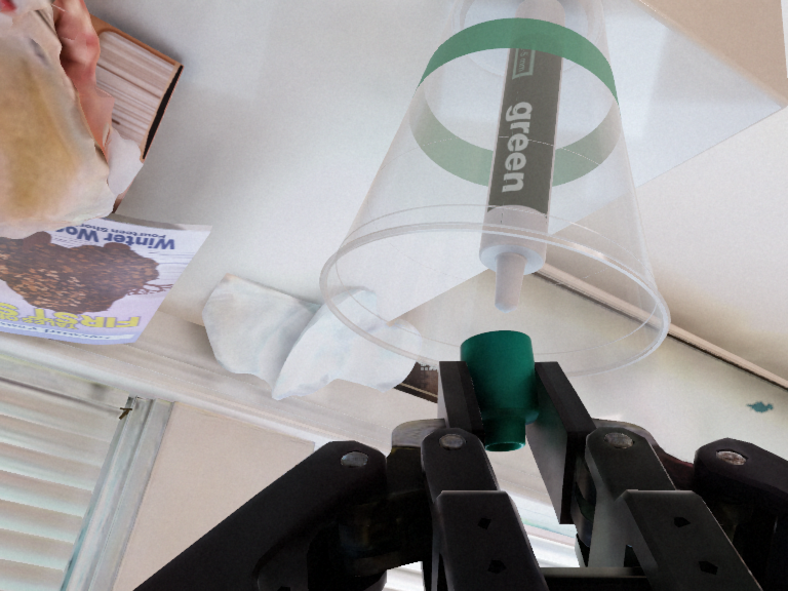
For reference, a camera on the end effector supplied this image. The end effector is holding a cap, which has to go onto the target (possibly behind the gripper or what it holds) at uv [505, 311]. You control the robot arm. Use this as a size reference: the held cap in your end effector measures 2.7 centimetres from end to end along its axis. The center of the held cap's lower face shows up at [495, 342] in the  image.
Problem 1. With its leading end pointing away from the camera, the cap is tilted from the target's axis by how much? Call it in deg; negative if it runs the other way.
1
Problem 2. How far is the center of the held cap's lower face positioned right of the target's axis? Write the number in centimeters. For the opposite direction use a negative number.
-0.2
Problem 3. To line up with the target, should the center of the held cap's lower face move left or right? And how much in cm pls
Right, 0.2 cm
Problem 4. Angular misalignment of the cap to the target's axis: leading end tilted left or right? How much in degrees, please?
Left, 11 degrees
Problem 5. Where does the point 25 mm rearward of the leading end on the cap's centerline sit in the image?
[502, 438]
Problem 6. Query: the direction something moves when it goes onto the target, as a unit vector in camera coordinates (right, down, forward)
[0.18, -0.89, 0.42]
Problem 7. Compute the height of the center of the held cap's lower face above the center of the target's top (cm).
0.9 cm
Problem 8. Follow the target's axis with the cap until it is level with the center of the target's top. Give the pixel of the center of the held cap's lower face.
[498, 310]
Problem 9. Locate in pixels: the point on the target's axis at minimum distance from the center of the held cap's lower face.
[501, 342]
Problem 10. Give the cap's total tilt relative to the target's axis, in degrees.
11 degrees
